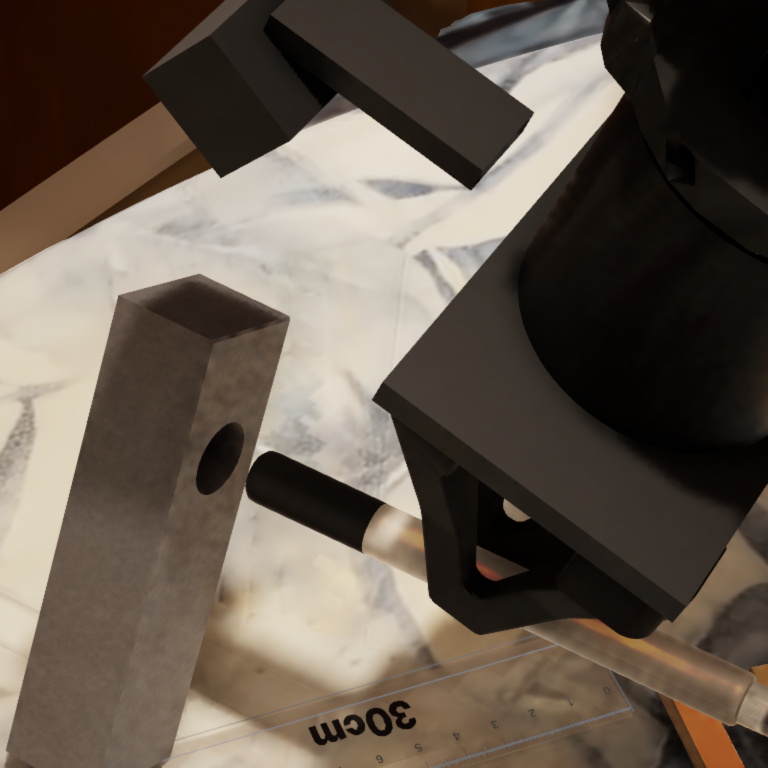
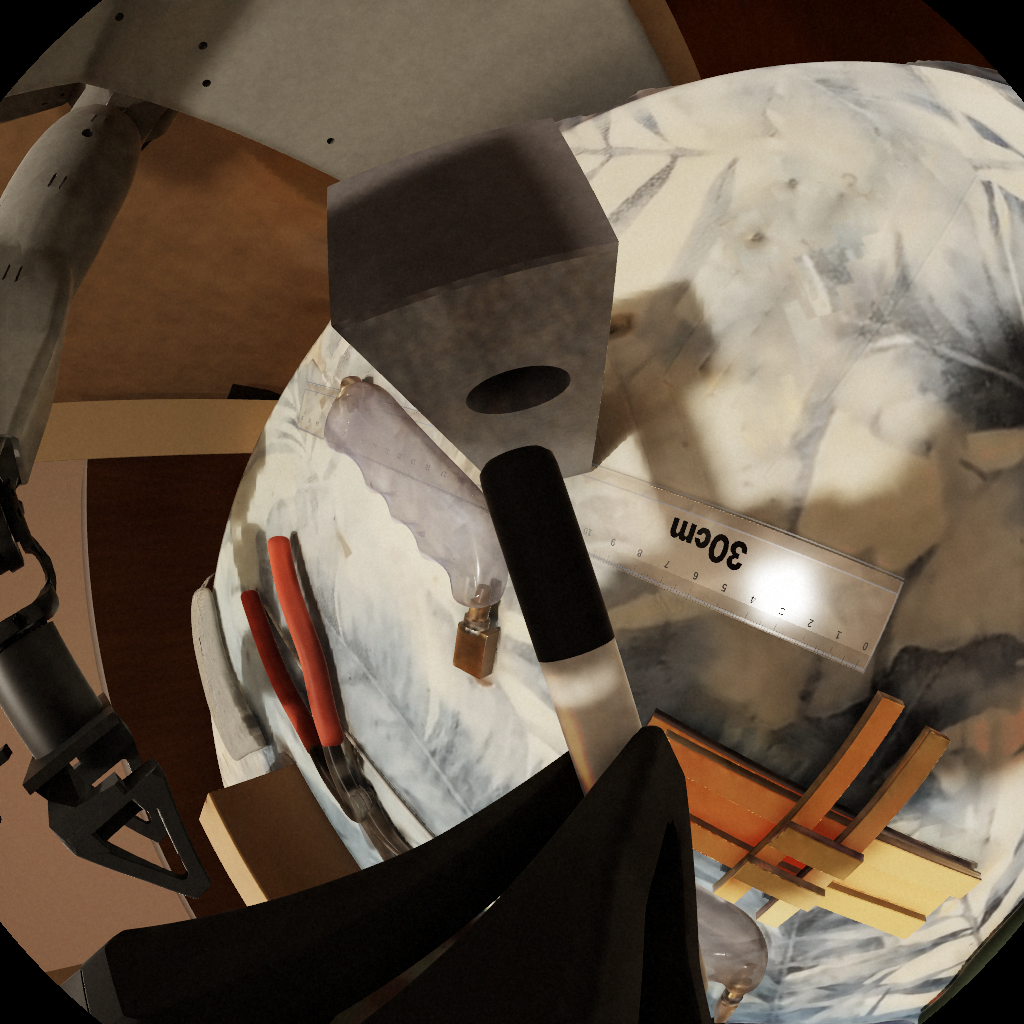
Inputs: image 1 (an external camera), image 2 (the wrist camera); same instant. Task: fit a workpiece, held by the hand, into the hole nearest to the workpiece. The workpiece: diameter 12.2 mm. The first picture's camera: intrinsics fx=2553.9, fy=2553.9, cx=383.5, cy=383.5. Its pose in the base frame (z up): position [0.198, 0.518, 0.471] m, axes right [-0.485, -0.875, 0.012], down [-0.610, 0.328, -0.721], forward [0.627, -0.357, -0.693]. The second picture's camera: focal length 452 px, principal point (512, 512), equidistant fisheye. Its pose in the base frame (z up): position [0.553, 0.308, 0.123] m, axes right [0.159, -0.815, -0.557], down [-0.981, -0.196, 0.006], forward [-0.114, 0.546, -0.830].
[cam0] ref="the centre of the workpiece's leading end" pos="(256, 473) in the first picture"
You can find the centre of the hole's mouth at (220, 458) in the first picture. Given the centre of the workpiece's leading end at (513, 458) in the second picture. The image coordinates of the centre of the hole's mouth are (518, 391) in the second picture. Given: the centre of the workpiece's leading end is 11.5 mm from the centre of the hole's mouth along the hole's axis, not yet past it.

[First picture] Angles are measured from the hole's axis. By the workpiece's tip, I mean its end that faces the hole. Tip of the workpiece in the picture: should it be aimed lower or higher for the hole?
higher
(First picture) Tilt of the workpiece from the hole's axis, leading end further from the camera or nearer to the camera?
nearer
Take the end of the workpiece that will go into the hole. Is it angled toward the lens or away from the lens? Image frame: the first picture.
Toward the lens
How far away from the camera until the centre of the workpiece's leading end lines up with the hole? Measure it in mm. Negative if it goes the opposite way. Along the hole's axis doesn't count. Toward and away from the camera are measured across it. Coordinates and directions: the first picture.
4.0
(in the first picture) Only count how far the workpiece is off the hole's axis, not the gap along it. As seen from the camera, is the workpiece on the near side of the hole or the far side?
near
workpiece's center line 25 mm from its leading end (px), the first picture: (354, 518)
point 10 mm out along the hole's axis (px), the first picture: (256, 477)
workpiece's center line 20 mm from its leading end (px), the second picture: (555, 582)
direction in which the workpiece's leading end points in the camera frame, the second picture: [-0.31, -0.94, 0.15]
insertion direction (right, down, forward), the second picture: [-0.23, -0.96, 0.15]
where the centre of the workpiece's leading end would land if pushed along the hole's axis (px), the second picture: (497, 391)
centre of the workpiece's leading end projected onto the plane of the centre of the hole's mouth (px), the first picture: (215, 451)
